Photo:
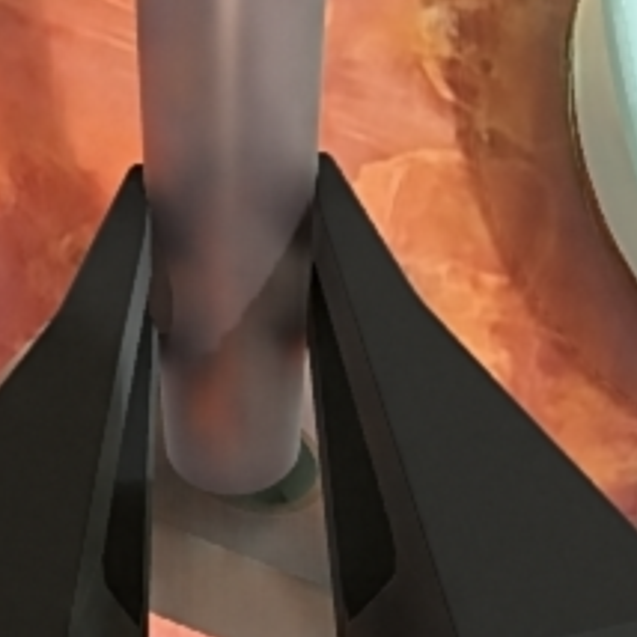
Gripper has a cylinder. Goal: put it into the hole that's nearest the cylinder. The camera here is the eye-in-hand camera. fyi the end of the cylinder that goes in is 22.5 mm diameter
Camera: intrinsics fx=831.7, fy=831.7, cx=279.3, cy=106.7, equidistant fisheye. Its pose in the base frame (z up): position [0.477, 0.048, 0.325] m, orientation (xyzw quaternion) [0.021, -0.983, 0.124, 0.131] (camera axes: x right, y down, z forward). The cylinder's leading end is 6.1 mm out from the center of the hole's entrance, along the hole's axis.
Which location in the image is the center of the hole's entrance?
[249, 452]
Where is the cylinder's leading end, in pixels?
[232, 442]
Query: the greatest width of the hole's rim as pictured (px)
143
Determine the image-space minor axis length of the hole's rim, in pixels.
89
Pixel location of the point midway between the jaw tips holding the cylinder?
[229, 185]
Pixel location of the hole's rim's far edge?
[266, 414]
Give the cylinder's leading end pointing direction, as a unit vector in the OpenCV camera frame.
[-0.03, 0.89, 0.45]
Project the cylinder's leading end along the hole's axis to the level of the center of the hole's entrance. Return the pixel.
[222, 467]
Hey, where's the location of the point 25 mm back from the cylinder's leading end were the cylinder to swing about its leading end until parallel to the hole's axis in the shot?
[281, 328]
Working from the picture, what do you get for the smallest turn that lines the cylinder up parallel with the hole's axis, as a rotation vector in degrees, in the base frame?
[5, -12, -15]
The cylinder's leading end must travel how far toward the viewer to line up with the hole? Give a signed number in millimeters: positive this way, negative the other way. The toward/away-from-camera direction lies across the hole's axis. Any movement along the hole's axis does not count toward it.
-6.7
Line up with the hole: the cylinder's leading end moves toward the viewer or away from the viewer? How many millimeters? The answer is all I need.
6.7 mm away
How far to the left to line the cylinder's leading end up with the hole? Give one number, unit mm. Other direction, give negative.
-3.4
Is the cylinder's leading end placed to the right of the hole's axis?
no
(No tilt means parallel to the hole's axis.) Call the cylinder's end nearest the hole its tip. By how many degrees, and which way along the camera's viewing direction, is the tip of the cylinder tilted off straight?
13° away from the camera
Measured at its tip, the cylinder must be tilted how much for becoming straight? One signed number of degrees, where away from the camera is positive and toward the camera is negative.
-13°
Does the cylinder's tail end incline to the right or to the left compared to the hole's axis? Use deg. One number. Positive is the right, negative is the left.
-15
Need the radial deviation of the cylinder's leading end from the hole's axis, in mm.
7.5
